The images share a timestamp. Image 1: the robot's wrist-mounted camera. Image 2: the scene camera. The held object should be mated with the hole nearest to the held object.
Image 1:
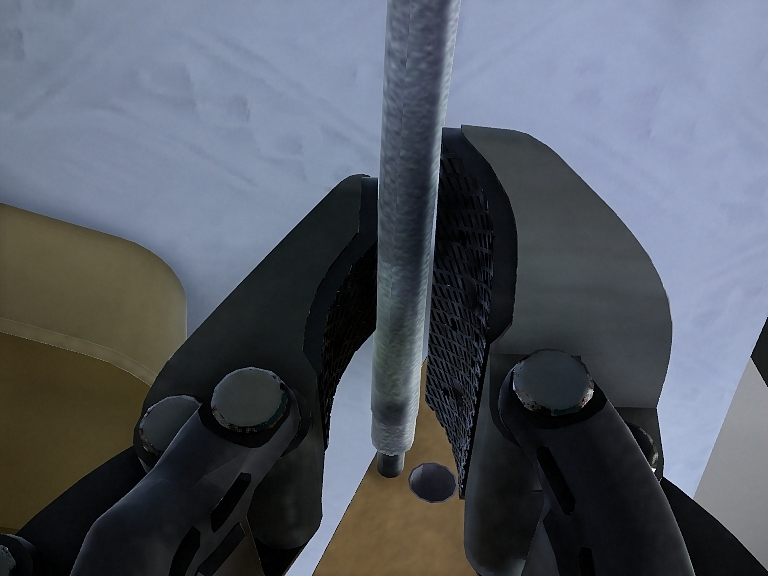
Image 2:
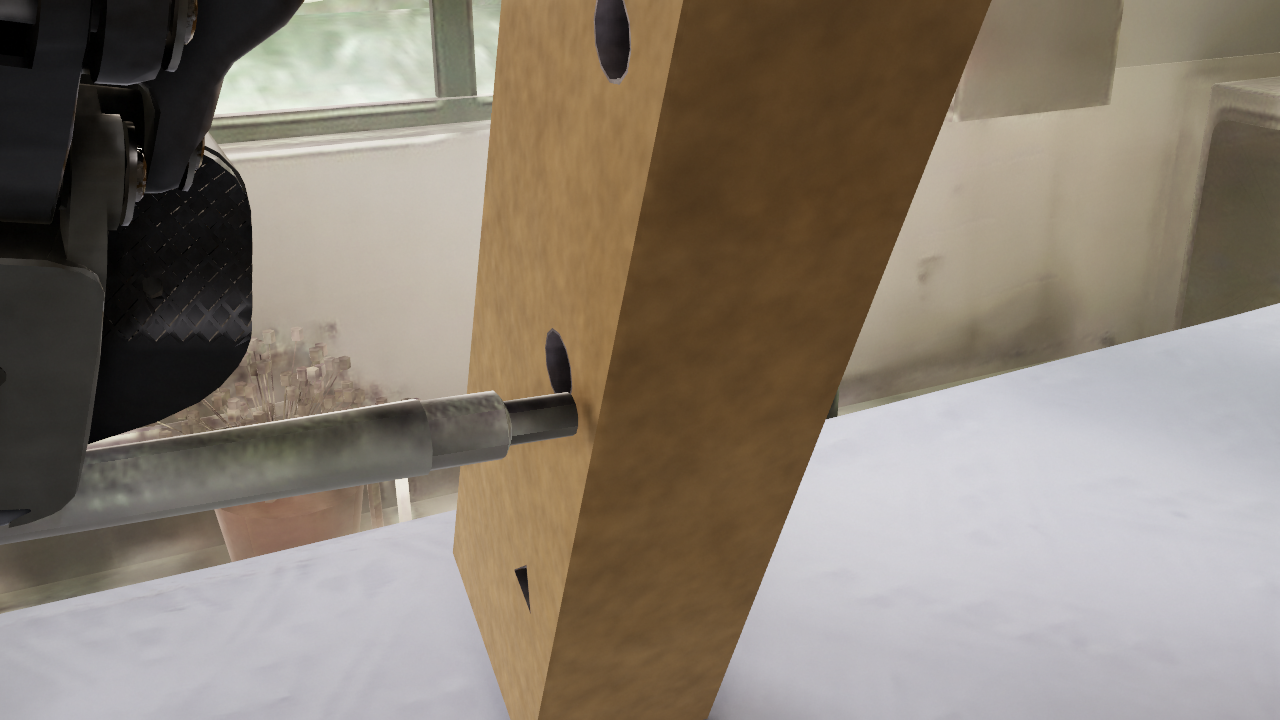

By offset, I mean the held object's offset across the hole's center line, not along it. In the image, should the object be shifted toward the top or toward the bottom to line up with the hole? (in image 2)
Toward the top
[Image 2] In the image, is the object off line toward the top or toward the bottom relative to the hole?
Toward the bottom
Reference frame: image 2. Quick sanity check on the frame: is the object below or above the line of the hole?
Below
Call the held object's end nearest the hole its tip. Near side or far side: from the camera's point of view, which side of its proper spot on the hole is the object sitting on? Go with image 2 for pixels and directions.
Near side
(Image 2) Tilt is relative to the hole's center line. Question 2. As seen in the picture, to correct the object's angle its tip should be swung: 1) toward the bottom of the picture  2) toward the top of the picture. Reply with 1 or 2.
2
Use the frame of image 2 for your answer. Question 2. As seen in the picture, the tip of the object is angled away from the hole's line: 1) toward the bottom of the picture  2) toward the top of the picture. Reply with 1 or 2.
1
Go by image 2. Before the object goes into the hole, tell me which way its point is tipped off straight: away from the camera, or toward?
Away
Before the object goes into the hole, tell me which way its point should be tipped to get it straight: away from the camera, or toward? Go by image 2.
Toward
